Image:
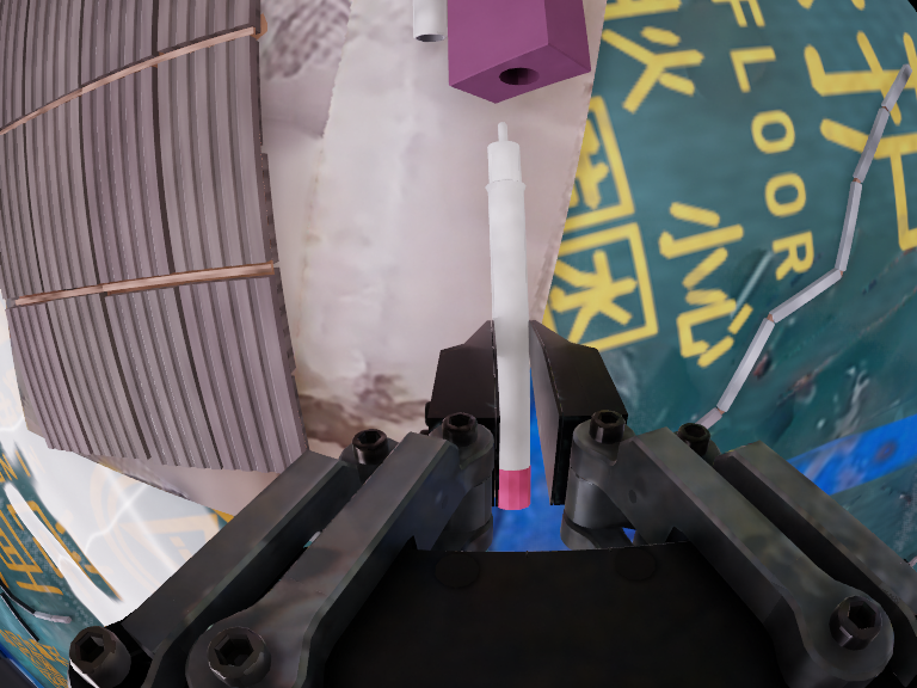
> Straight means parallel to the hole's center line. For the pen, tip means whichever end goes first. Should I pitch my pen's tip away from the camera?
No.
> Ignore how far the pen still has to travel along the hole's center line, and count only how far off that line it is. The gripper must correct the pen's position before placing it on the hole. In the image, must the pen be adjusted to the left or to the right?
To the right
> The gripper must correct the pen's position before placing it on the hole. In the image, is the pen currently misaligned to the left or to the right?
To the left
